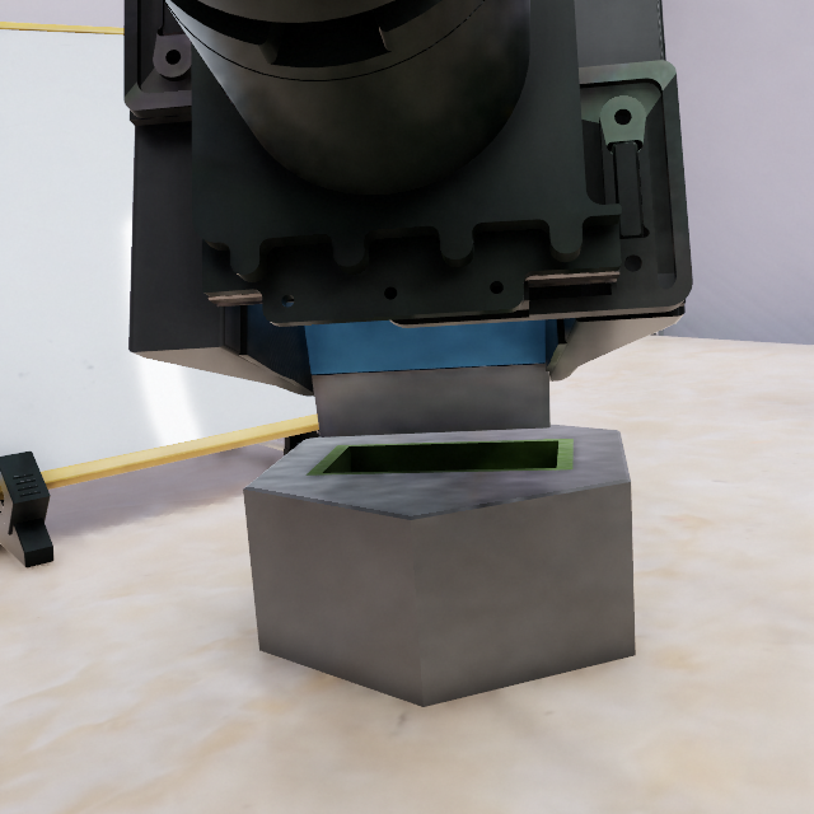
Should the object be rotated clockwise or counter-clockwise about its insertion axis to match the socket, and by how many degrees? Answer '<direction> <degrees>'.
clockwise 4

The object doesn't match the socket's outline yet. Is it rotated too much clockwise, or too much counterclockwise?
It's rotated too much counterclockwise.

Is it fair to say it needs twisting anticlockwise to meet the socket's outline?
No

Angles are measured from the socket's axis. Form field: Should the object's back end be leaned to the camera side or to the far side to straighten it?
The back end should be leaned 15° to the far side.

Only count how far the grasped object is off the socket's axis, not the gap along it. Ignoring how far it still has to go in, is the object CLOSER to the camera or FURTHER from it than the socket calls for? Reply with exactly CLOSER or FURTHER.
FURTHER

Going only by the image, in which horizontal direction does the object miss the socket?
Leftward

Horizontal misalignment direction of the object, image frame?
left
